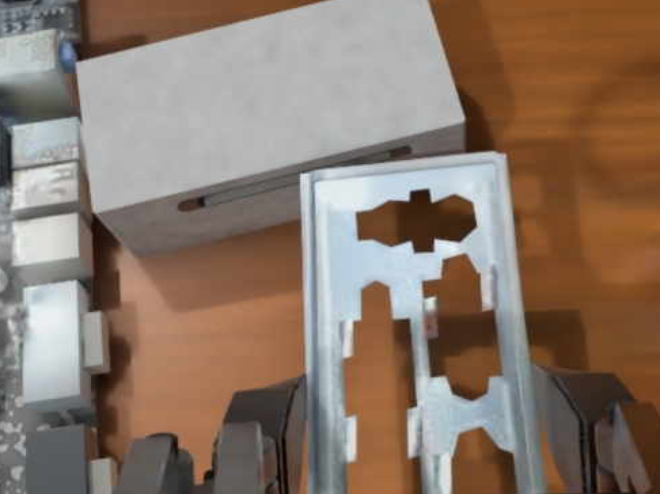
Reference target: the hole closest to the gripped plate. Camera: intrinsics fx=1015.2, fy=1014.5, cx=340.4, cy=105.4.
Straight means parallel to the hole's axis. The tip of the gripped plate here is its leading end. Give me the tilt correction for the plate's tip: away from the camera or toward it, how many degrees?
Toward the camera, 2°

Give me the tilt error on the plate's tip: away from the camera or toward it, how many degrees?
Away from the camera, 2°

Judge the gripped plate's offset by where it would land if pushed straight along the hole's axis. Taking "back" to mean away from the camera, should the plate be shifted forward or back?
back

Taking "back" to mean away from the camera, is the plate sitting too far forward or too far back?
too far forward

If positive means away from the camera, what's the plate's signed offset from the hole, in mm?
-19.3 mm

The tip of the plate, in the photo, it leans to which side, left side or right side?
right

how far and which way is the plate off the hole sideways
27.9 mm right
